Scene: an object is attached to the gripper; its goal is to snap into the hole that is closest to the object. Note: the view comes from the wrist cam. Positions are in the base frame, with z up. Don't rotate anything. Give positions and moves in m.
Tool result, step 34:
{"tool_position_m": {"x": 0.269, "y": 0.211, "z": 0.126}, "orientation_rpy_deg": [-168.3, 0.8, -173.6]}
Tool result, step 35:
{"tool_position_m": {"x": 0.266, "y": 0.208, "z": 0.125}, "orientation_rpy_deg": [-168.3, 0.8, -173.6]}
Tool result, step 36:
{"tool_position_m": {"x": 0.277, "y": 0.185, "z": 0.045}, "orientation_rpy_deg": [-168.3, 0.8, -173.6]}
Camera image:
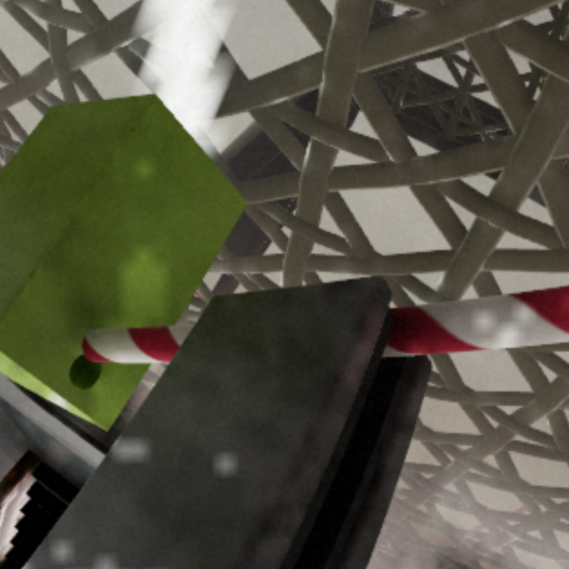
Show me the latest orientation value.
[-168.3, 0.8, -173.6]
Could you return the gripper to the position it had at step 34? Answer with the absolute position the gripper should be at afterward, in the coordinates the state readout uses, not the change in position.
{"x": 0.269, "y": 0.211, "z": 0.126}
